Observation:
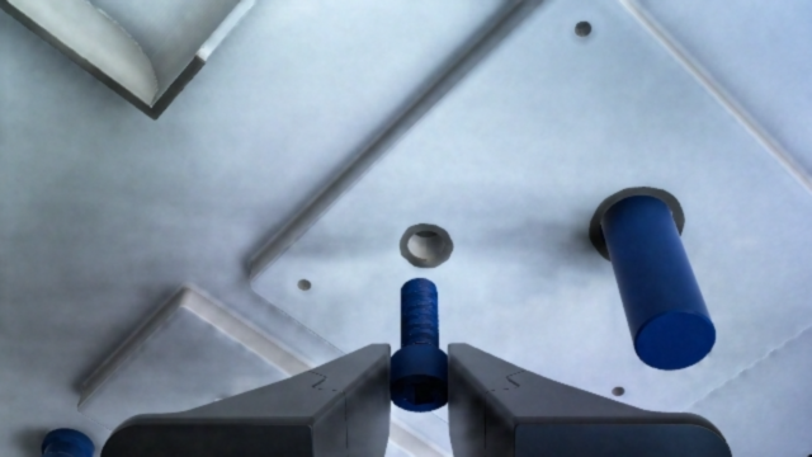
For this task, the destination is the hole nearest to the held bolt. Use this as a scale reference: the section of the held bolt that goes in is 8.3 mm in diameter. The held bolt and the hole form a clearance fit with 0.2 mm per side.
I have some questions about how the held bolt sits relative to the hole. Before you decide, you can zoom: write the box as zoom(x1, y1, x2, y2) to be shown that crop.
zoom(250, 180, 480, 410)
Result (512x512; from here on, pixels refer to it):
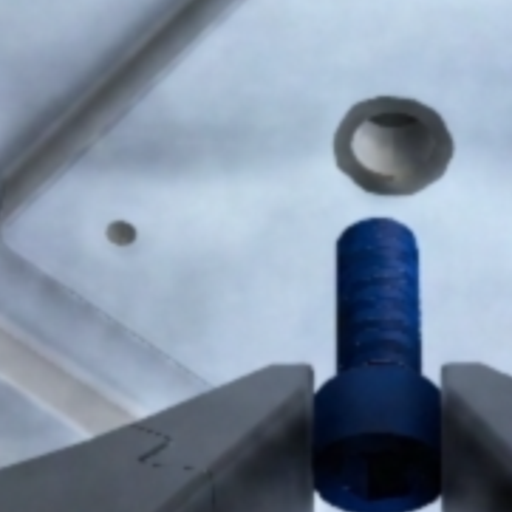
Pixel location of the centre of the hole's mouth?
x=393, y=146
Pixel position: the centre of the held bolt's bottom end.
x=377, y=246
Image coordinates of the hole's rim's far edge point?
x=393, y=180
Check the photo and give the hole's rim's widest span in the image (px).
83 px
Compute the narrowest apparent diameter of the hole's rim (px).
67 px
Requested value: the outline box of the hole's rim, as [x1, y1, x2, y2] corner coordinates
[352, 112, 434, 180]
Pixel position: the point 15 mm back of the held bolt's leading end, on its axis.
x=377, y=361
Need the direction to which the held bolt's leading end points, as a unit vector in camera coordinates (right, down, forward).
[0.01, -0.68, 0.73]
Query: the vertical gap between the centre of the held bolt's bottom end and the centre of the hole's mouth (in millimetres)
17 mm
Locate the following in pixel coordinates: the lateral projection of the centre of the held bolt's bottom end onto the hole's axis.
x=393, y=242
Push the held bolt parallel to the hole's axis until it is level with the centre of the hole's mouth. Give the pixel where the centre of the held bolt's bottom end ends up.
x=377, y=150
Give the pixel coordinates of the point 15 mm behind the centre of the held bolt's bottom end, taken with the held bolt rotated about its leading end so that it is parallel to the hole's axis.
x=376, y=344
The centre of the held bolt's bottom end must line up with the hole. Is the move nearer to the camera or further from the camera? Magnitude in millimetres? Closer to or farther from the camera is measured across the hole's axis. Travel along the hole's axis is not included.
0 mm
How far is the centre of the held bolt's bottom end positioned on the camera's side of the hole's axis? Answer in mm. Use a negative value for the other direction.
0
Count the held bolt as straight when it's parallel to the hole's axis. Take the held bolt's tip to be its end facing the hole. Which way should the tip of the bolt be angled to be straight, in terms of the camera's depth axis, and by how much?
Away from the camera, 9°
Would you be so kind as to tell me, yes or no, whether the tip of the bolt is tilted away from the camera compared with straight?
No
